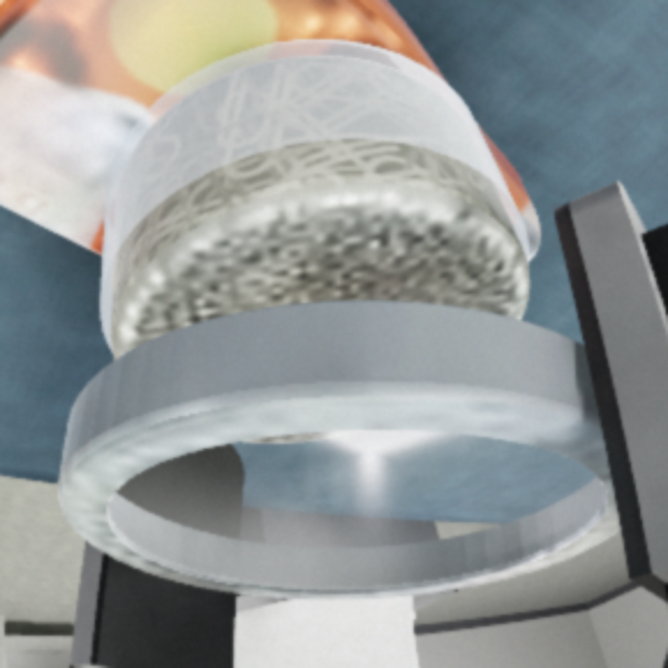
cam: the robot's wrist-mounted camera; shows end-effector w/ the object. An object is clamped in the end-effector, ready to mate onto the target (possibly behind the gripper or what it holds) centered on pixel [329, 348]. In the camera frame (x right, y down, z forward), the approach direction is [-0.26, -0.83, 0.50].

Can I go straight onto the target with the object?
No. Swing the object's rear end 10° to the right, pivoting on its leading end. Shift the object 4.9 mm away from the viewer. Then guide it straight on.
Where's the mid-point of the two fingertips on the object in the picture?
(358, 364)
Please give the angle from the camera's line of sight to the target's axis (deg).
56°
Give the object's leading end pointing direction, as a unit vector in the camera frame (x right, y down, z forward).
[-0.08, -0.85, 0.52]
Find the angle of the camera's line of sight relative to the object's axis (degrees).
67°
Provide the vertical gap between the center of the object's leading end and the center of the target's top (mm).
19.7 mm
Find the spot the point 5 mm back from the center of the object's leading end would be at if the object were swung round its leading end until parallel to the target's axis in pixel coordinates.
(365, 511)
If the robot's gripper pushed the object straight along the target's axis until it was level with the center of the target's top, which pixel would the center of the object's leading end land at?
(323, 327)
